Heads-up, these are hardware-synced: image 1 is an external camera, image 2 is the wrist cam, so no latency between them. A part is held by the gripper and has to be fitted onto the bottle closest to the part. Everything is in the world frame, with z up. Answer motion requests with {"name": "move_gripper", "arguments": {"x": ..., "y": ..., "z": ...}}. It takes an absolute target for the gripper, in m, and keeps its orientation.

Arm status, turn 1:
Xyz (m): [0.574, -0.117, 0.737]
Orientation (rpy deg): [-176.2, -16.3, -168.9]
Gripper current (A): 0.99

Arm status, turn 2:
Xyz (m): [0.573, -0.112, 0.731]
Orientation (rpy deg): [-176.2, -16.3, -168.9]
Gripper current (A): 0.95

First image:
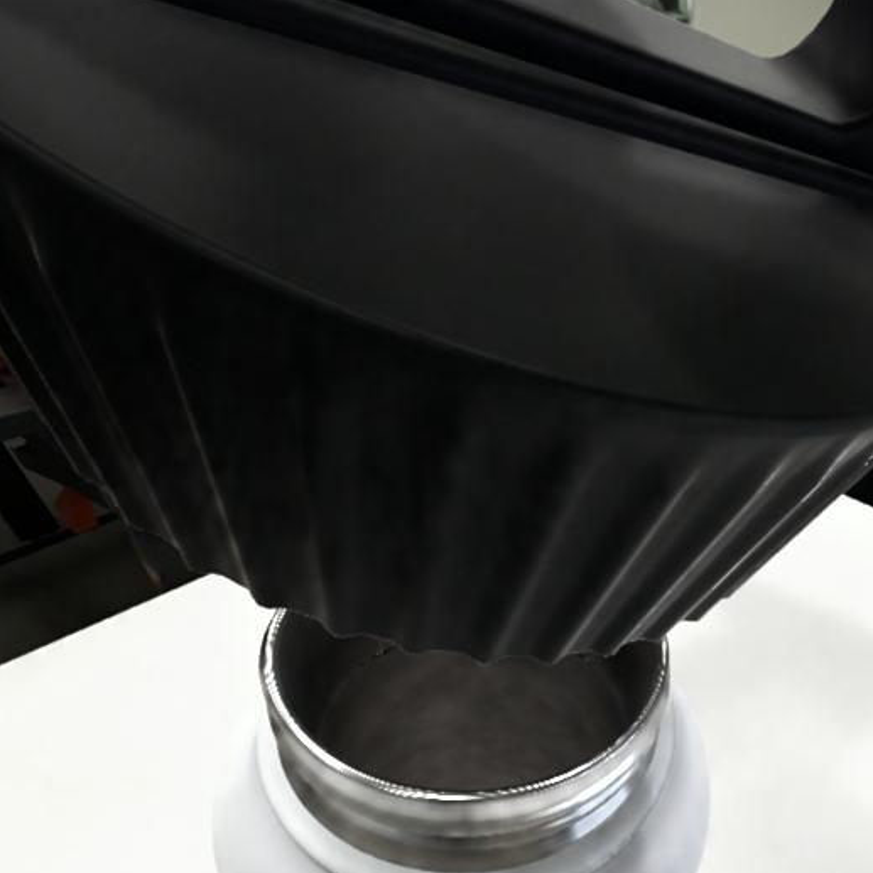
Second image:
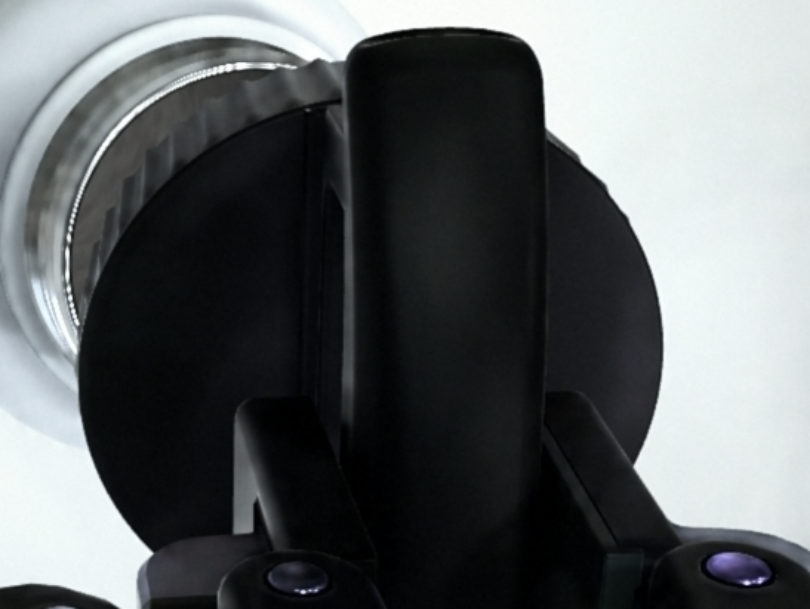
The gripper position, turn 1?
[0.574, -0.117, 0.737]
